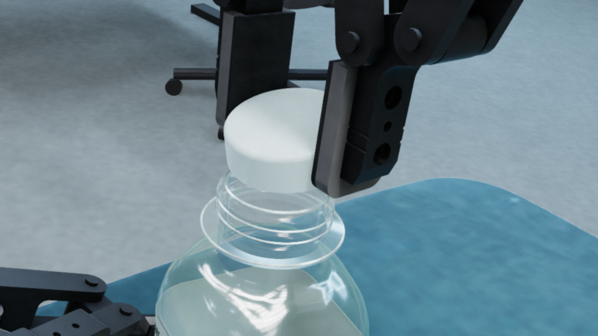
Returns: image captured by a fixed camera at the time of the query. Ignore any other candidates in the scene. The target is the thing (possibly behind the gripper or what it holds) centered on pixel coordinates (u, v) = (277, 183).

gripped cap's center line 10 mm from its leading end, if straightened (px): (296,122)
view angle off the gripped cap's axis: 55°
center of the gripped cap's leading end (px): (292,153)
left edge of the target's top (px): (222,176)

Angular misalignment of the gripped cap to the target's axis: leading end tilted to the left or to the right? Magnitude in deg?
right, 10°

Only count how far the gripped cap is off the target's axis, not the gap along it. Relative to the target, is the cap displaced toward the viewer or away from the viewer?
Away from the viewer
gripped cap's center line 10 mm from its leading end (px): (290,124)

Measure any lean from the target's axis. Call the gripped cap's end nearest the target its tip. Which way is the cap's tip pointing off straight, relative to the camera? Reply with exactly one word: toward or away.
away

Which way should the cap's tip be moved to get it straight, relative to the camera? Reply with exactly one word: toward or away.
toward
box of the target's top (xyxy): [223, 157, 331, 212]
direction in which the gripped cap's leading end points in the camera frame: [0.07, 0.81, 0.59]
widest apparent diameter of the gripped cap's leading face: 131 px
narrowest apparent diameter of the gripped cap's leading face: 75 px
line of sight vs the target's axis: 60°
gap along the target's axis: 7.8 mm
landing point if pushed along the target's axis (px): (289,175)

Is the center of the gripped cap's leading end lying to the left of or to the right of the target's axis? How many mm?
right, 3.3 mm
